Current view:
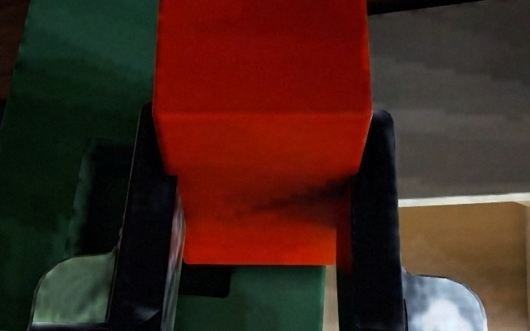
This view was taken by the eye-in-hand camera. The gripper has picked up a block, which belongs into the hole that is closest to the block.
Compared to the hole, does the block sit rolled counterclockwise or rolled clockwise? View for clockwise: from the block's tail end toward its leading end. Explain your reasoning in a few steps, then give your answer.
Across its leading end, its midline runs from [186, 196] to [333, 197]
Matched to the hole, that would run from [186, 191] to [333, 203]
So it's rolled about 5° counterclockwise
Answer: counterclockwise
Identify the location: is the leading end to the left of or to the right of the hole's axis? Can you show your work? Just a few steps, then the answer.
Leading end at [259, 197], hole at [154, 213]
Gap along the axis ≈ 9.0 mm
Pushed straight in, it lands at [259, 215]
Its miss has a component of 104.4 px right
Scale that way ≈ 4.85 px/mm
Offset = 104.4 / 4.85 = 21.5 mm
Answer: right
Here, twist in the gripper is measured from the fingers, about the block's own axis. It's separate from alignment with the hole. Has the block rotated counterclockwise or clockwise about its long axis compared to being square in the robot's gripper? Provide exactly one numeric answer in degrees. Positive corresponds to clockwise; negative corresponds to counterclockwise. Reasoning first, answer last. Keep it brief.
Across its leading end, its midline runs from [186, 196] to [333, 197]
Square in the fingers, that would run from [186, 193] to [333, 200]
So it's rolled about 3° counterclockwise
Answer: -3
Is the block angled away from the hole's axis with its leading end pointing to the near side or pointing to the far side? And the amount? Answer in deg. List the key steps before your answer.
If it were straight, the block would be seen about 24° from end-on
It's seen about 23° from end-on
Its tail end leans 24 - 23 = 1° to the near side, so its leading end points to the far side
Answer: far side, 1 deg
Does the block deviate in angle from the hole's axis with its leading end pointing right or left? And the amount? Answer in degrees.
0 deg
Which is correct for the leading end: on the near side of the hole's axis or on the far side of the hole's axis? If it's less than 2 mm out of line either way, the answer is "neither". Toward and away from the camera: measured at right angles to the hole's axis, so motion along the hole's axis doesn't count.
near side
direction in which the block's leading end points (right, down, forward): [0.03, 0.42, 0.91]
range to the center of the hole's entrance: 18.6 cm
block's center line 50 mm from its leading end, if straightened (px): [259, 56]
